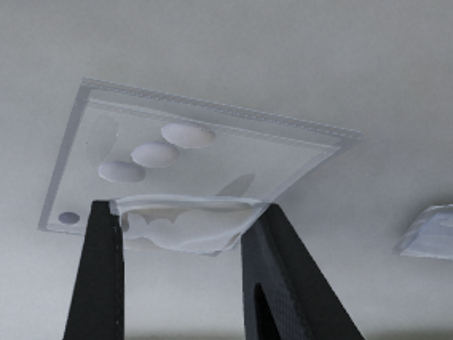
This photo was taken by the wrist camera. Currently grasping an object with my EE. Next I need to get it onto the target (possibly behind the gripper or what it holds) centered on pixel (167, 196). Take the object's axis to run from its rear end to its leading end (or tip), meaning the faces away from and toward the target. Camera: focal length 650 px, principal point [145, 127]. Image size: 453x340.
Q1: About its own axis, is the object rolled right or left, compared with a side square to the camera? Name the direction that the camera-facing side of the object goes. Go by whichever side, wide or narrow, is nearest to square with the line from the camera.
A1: Right

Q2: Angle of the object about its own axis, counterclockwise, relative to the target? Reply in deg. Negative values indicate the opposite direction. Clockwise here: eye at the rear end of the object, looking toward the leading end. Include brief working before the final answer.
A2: Across its leading end, its midline runs from [122, 214] to [241, 214]
Matched to the target, that would run from [124, 210] to [238, 217]
So it's rolled about 12° counterclockwise
Answer: 12

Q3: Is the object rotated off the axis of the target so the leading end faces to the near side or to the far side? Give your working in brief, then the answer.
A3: Leading end at [182, 214]
10 mm back along its center line: [183, 263]
If it were straight, that would be at [179, 261]
The difference has a component of 1.9 px to the far side
At about 1.47 px/mm, that's 1.9 / 1.47 = 1.3 mm
Its rear end leans asin(1.3 / 10) = 7° that way, so its leading end points to the near side
Answer: Near side

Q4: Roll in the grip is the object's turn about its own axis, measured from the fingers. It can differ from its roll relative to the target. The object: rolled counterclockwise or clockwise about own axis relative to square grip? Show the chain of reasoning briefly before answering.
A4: Across its leading end, its midline runs from [122, 214] to [241, 214]
Square in the fingers, that would run from [123, 212] to [240, 215]
So it's rolled about 5° counterclockwise
Answer: Counterclockwise

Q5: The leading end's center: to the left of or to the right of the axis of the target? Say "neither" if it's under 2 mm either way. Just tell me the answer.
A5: Right

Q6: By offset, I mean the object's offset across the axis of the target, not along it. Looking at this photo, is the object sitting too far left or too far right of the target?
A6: It's sitting too far right.
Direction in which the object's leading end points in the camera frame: [0.00, -0.93, 0.36]
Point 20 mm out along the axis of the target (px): [161, 291]
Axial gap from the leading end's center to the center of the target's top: 3.8 mm
